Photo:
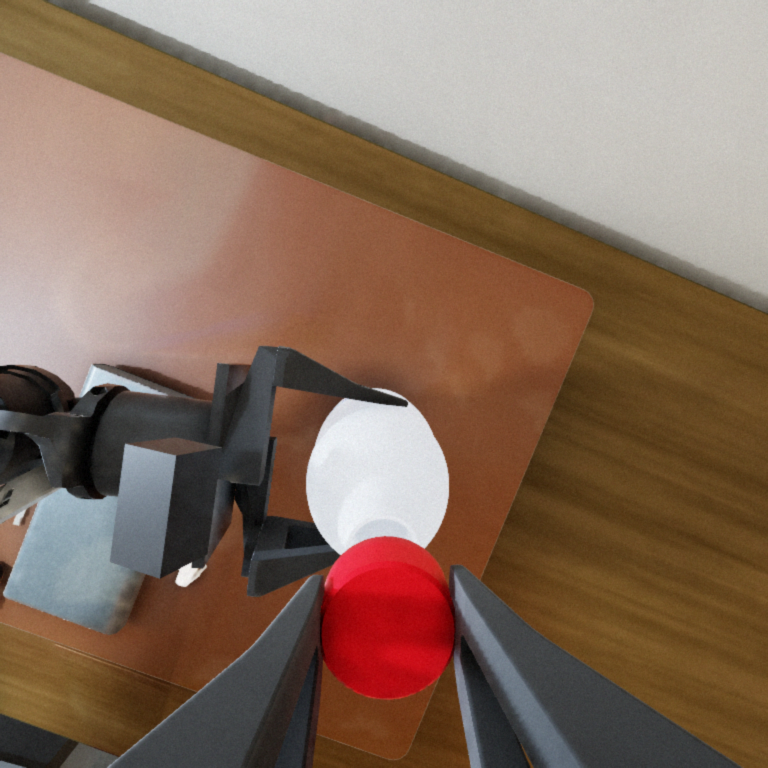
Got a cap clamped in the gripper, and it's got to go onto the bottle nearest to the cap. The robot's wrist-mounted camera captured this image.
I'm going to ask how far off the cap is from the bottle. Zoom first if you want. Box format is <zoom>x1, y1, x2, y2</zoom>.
<zoom>230, 440, 530, 740</zoom>
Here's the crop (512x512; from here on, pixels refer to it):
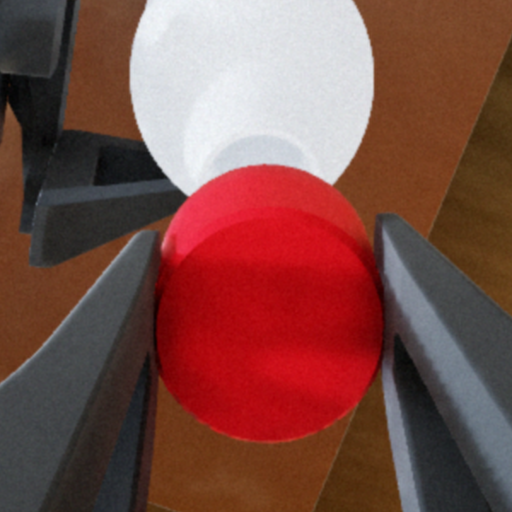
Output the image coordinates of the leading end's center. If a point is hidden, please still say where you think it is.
x=266, y=268
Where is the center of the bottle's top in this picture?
x=260, y=191
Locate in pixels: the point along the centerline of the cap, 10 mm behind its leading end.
x=268, y=306
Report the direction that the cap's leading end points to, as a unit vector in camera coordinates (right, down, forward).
[-0.03, -0.03, 1.00]
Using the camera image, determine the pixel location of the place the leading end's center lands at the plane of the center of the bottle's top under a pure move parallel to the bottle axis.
x=259, y=175
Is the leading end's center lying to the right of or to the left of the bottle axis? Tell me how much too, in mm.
0.0 mm
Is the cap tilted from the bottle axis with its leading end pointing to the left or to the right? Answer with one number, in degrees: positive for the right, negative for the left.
0
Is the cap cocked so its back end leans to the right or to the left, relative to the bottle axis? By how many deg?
0°
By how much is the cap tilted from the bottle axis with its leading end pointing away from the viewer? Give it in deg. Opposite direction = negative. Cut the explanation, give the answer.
0
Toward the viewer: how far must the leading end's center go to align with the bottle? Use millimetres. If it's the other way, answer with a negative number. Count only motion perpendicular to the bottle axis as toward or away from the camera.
-3.1
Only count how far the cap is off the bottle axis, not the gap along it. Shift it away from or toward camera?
Away
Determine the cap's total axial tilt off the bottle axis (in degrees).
0
